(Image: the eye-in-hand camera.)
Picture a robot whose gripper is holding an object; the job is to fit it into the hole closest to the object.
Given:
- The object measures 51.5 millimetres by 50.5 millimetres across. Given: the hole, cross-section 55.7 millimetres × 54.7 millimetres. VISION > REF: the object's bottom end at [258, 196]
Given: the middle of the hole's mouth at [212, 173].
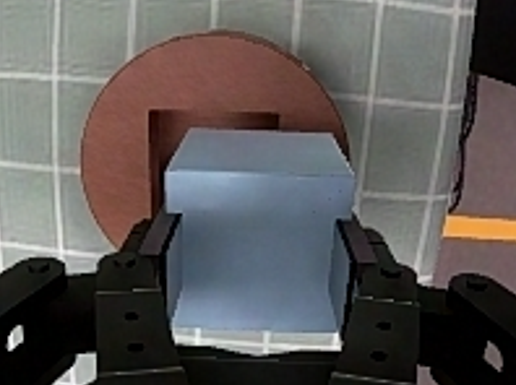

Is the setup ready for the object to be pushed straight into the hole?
Not yet. Move the object 19.0 mm to the left and 4.6 mm further from the camera. Then guide it straight in.
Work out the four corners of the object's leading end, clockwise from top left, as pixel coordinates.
[189, 127], [332, 133], [321, 259], [188, 254]
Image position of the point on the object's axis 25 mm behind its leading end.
[257, 222]
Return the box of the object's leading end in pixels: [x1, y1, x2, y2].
[188, 127, 332, 259]
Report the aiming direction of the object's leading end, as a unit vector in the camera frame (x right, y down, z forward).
[0.01, -0.25, 0.97]
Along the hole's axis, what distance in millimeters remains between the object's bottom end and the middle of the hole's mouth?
Hard to tell from this far: roughly 23 to 47 mm. A closer look would settle it.
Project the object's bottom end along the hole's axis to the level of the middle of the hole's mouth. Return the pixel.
[257, 168]
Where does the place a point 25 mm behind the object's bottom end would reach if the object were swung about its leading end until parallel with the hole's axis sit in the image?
[258, 223]
